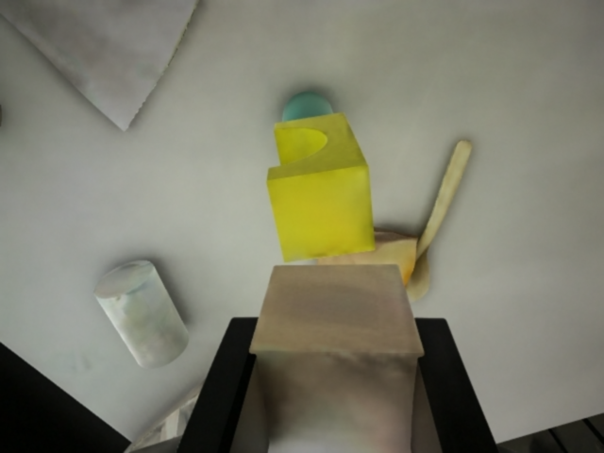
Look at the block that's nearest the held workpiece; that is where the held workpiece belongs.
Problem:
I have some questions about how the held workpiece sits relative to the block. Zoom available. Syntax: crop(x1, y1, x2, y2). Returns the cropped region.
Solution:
crop(160, 83, 530, 453)
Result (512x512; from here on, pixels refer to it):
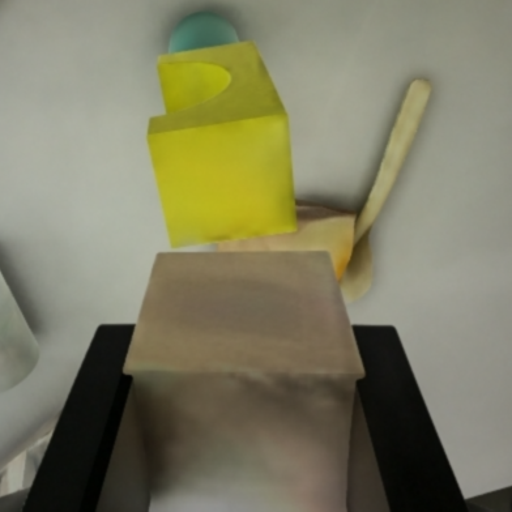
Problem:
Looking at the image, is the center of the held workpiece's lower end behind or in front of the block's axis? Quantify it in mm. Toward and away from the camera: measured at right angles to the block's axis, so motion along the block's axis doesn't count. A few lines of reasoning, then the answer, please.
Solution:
Leading end at [243, 320], block at [225, 186]
Gap along the axis ≈ 32.0 mm
Pushed straight on, it lands at [229, 221]
Its miss has a component of 35.4 px away from the viewer
Scale that way ≈ 3.87 px/mm
Offset = 35.4 / 3.87 = 9.1 mm
=> Behind, 9.1 mm
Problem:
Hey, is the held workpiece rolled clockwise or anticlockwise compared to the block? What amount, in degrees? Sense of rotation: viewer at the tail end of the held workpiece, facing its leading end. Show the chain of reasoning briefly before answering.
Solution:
Across its leading end, its midline runs from [162, 320] to [326, 320]
Matched to the block, that would run from [163, 326] to [326, 314]
So it's rolled about 6° clockwise
=> Clockwise, 6°
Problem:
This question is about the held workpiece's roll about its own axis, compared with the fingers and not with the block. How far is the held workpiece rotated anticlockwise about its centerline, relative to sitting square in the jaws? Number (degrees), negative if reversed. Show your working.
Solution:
Across its leading end, its midline runs from [162, 320] to [326, 320]
Square in the fingers, that would run from [162, 320] to [326, 320]
So it's rolled about 0°
=> 0
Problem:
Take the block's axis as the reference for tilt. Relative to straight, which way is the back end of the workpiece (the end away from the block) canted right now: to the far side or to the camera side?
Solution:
Camera side
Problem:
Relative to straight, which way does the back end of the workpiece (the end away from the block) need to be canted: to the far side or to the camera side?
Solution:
Far side
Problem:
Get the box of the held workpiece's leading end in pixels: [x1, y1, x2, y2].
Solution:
[155, 248, 330, 384]
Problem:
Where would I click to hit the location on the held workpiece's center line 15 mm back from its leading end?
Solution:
[243, 382]
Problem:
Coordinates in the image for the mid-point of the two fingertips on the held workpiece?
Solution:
[243, 381]
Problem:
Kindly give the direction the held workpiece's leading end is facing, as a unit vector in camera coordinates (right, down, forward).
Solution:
[0.08, -0.41, 0.91]
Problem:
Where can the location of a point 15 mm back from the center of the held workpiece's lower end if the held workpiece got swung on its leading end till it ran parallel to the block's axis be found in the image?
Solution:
[252, 390]
